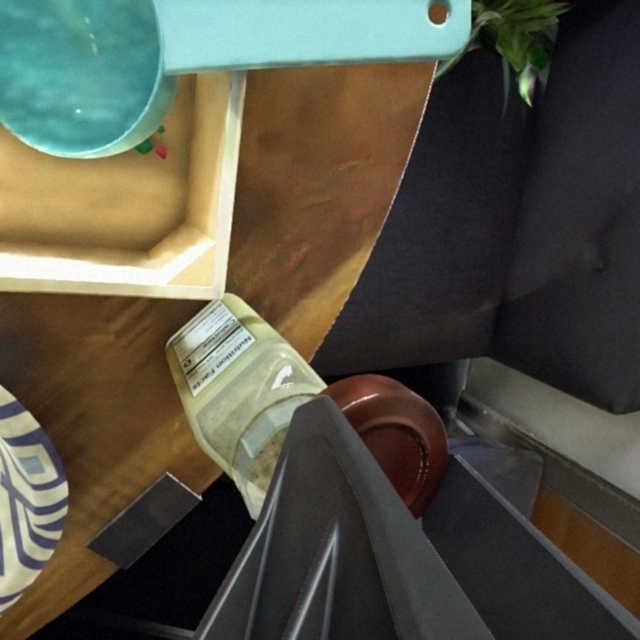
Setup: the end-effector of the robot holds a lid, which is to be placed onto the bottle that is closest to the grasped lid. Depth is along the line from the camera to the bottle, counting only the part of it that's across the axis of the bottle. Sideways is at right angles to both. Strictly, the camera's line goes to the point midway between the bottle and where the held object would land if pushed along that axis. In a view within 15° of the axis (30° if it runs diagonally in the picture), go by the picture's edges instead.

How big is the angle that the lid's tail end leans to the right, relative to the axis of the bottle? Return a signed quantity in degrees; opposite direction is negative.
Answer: 0

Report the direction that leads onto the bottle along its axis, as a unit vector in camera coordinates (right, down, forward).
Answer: [-0.42, -0.29, 0.86]

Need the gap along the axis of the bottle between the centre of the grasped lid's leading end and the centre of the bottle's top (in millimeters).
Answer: 6.6

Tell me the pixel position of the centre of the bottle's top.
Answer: [309, 472]

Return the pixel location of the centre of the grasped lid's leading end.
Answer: [355, 451]

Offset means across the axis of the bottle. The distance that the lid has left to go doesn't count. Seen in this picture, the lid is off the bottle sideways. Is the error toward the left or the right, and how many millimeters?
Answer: Toward the right, 13.6 mm

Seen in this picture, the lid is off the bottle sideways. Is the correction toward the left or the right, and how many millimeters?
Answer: Toward the left, 13.6 mm

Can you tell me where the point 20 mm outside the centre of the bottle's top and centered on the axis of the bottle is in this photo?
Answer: [341, 520]

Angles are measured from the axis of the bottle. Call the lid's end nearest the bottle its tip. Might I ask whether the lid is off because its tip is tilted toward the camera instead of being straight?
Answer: No

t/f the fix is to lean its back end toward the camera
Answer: false

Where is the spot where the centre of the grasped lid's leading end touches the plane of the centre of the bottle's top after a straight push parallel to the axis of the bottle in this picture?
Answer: [344, 438]

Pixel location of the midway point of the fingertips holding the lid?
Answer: [380, 431]

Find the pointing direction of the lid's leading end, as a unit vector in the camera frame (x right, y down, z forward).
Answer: [-0.39, -0.24, 0.89]

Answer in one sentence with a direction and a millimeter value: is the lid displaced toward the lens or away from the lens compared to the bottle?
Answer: It is displaced 1.0 mm toward the lens.

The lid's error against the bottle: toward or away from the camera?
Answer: Toward
